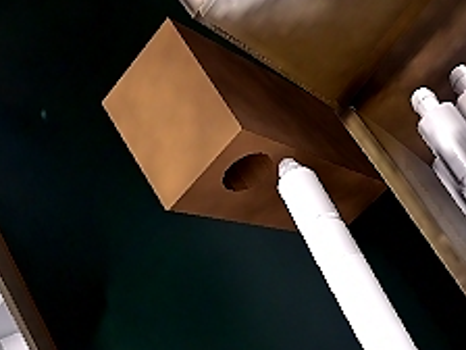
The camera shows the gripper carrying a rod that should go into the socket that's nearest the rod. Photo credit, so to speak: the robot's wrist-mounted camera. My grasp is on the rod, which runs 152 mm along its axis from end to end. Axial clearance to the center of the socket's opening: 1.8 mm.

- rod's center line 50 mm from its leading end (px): (356, 288)
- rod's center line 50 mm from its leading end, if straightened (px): (378, 300)
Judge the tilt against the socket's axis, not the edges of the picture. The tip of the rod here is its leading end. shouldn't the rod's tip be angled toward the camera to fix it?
yes
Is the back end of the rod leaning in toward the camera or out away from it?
toward
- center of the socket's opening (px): (248, 172)
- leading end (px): (287, 165)
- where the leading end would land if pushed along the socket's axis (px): (284, 161)
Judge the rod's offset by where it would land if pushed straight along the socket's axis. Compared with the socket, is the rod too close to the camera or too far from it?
Too far
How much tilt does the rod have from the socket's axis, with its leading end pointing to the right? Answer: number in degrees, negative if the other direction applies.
4
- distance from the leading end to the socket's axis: 12 mm
